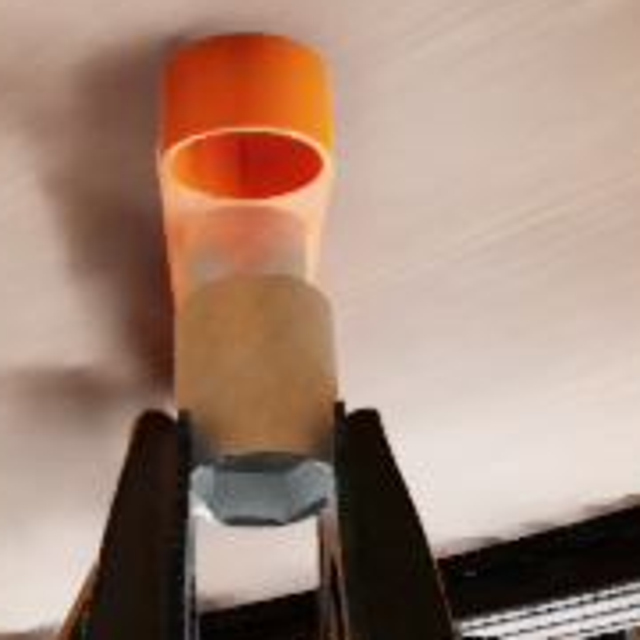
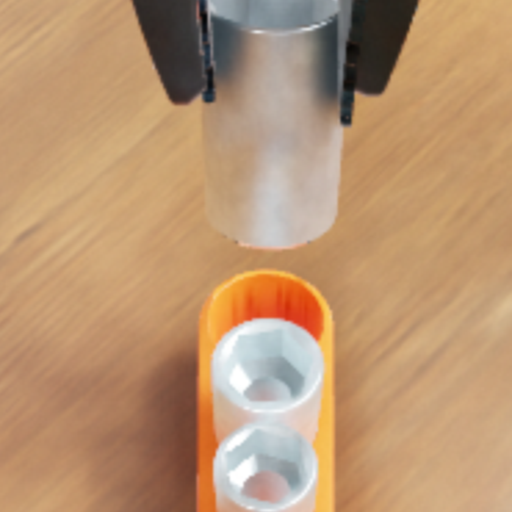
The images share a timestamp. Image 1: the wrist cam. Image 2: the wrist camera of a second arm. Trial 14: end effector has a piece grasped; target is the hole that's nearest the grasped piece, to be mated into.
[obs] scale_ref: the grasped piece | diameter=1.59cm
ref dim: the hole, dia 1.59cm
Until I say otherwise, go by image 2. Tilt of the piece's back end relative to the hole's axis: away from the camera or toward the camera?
Away
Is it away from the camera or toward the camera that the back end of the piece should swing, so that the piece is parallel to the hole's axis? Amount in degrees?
Toward, 14°
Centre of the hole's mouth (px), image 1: [246, 167]
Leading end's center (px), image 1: [254, 315]
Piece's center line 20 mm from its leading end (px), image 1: [262, 487]
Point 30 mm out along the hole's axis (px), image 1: [251, 440]
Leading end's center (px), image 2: [270, 214]
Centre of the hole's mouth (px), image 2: [265, 320]
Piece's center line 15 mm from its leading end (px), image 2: [274, 62]
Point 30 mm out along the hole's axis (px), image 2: [267, 99]
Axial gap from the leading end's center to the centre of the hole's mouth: 17 mm
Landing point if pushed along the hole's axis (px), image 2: [269, 322]
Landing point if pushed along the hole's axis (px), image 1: [250, 168]
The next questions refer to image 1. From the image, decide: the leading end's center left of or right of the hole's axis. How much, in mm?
0 mm
